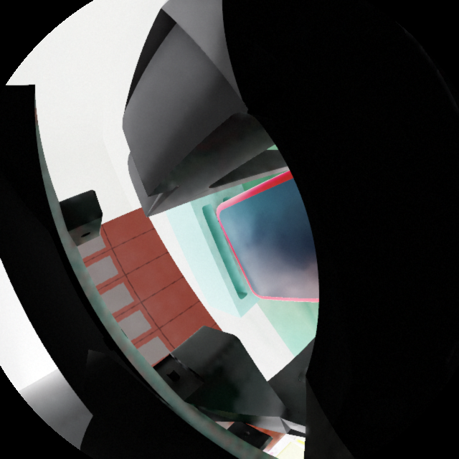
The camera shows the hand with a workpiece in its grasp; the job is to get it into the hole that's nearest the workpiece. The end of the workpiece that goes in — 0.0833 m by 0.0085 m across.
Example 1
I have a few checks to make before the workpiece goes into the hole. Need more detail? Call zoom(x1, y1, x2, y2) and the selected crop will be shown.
zoom(140, 120, 330, 310)
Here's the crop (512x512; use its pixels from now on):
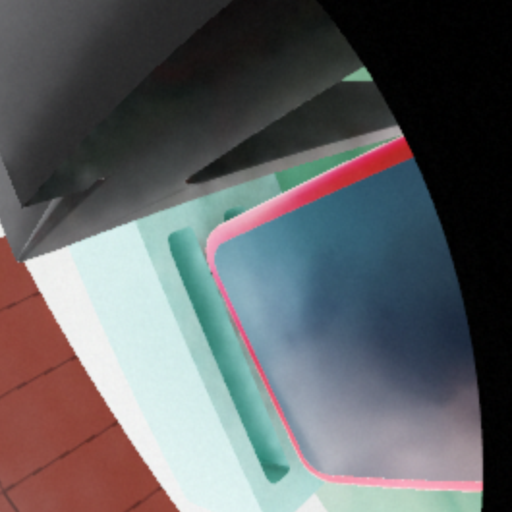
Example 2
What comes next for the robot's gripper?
Tilt the workpiece's back end 6° toward the bottom of the picture, pivoting on its leading end. Shift the workpiece 0.6 mm toward the bottom of the picture and 7.2 mm toward the viewer. Then push it straight in.
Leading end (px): [262, 363]
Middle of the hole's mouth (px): [232, 365]
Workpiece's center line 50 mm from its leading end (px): [406, 341]
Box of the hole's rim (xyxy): [172, 229, 286, 483]
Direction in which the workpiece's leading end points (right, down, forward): [-0.62, 0.19, 0.76]
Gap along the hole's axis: 5.0 mm
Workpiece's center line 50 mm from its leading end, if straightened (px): [407, 363]
